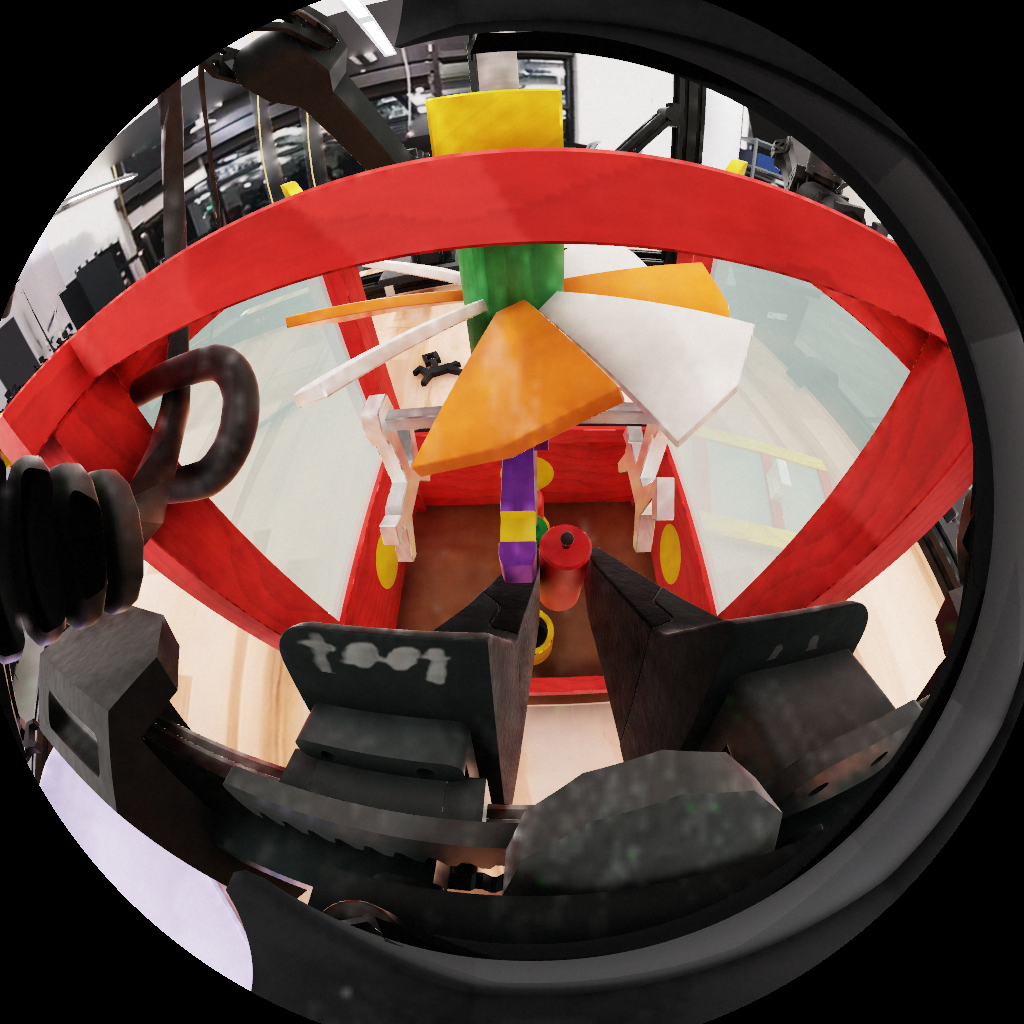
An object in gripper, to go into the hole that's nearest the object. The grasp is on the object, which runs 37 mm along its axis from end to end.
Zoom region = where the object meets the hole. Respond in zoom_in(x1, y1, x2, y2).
zoom_in(450, 500, 620, 670)
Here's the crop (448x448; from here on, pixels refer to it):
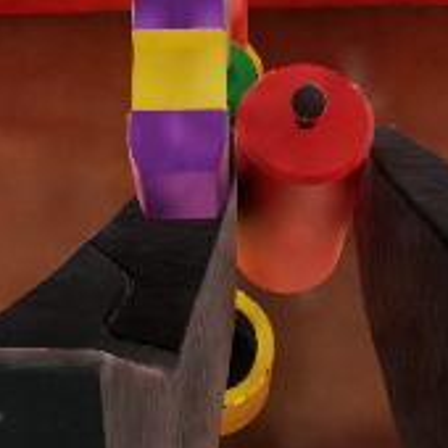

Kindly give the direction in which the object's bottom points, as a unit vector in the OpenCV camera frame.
[0.04, 0.57, 0.82]

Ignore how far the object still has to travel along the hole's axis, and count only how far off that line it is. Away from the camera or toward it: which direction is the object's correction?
Toward the camera.

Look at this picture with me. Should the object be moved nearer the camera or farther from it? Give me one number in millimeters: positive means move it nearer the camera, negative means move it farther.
+6.1 mm

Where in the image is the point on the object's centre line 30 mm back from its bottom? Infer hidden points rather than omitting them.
(304, 129)

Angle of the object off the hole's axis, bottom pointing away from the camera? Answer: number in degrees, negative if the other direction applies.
1

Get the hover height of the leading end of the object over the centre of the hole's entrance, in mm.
24.3 mm

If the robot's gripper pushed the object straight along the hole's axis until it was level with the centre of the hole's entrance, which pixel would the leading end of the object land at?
(277, 308)

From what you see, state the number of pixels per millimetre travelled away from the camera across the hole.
6.4

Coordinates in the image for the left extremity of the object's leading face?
(231, 241)

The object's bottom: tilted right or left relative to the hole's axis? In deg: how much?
Left, 1°

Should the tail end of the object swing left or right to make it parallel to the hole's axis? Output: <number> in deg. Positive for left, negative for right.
1

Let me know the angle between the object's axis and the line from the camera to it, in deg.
23°

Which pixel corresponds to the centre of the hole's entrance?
(206, 345)

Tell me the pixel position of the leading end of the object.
(285, 243)
